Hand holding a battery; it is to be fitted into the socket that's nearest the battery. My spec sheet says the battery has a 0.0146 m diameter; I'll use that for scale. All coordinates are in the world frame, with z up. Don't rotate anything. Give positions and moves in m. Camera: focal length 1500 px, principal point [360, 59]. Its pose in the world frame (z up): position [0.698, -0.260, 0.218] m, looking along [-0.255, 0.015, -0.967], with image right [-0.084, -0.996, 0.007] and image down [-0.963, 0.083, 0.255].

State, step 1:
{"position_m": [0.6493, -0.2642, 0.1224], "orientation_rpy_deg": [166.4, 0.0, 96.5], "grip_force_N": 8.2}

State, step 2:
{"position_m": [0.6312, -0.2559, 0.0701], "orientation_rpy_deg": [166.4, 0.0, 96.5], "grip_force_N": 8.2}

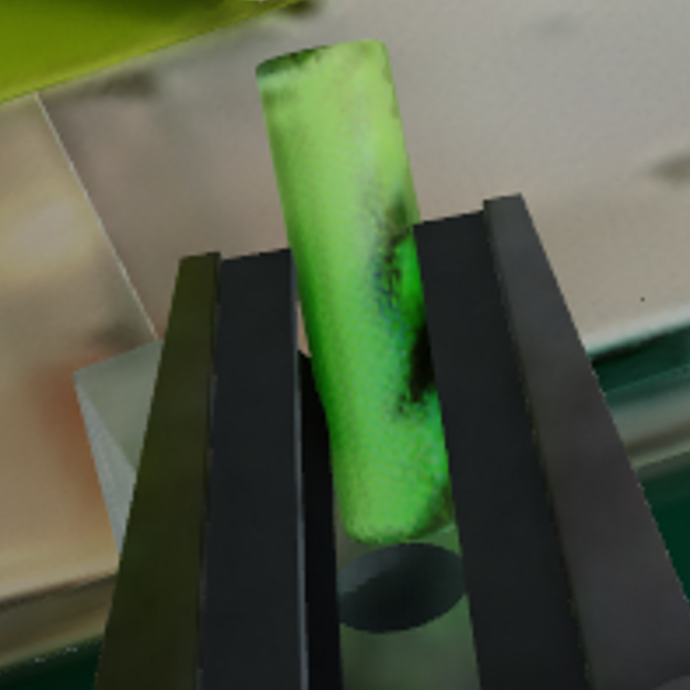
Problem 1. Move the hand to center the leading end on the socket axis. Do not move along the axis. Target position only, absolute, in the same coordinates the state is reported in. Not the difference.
[0.6309, -0.2535, 0.0745]
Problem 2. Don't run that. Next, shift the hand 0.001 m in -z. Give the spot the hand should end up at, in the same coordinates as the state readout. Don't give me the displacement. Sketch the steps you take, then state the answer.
Now at [0.6312, -0.2559, 0.0701]
Move by [0.0000, 0.0000, -0.0010]
x: 0.6312 + 0.0000 = 0.6312
y: -0.2559 + 0.0000 = -0.2559
z: 0.0701 - 0.0010 = 0.0691
Answer: [0.6312, -0.2559, 0.0691]
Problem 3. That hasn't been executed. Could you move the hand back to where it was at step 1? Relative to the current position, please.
[0.0181, -0.0083, 0.0523]
